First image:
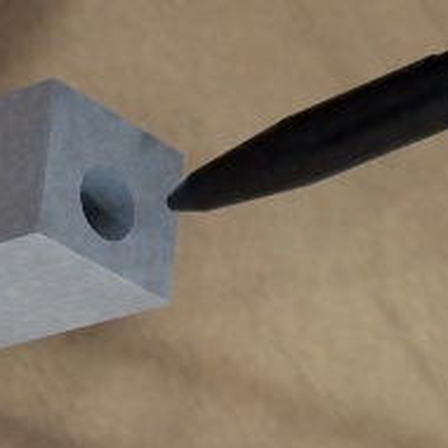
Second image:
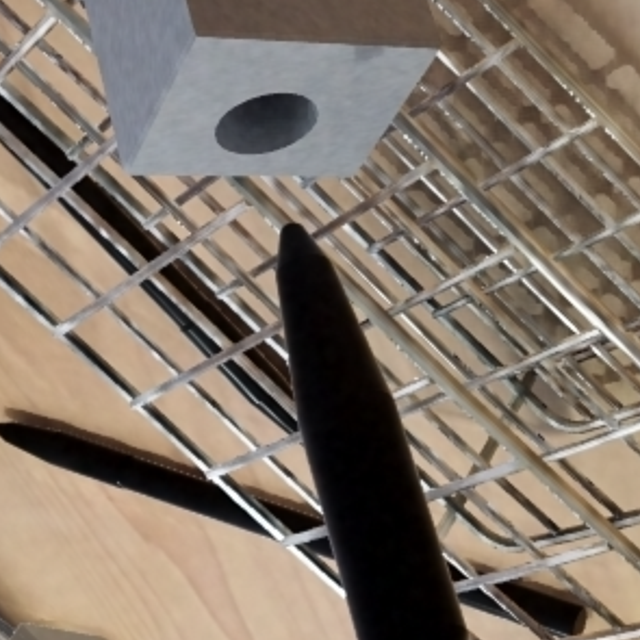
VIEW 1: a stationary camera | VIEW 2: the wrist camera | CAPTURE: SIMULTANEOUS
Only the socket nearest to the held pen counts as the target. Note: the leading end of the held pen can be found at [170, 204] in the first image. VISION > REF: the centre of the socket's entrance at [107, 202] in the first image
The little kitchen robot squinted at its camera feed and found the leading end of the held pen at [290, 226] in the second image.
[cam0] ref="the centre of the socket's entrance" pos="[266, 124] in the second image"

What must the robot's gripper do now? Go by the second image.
Tilt the held pen's back end 5 degrees away from the viewer, pivoting on its leading end. Shift the held pen 2.3 mm toward the viewer. Then push it straight in.
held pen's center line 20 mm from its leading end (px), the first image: [299, 150]
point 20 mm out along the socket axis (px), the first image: [235, 164]
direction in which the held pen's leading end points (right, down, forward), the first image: [-0.72, 0.33, 0.61]
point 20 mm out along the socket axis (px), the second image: [320, 314]
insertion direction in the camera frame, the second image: [-0.26, -0.83, 0.49]
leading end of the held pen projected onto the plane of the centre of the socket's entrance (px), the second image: [265, 138]
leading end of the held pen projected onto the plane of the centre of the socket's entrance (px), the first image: [110, 221]
